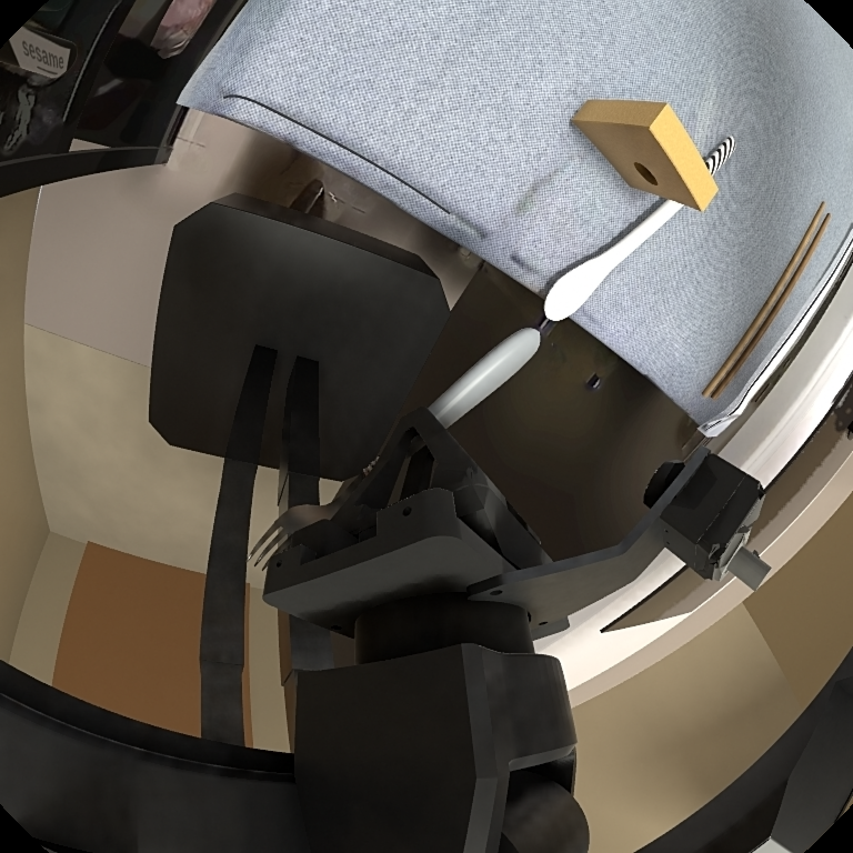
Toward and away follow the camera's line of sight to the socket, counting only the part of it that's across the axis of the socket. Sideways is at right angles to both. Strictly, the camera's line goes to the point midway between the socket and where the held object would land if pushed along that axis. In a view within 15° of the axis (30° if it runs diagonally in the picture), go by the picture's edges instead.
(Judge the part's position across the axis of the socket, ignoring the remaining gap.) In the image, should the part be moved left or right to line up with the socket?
Left
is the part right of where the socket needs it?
yes
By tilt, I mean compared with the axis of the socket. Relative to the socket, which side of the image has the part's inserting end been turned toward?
Right
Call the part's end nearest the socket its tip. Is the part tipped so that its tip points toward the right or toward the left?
Its tip points toward the right.
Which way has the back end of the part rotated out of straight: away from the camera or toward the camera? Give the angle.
Toward the camera, 23.0°
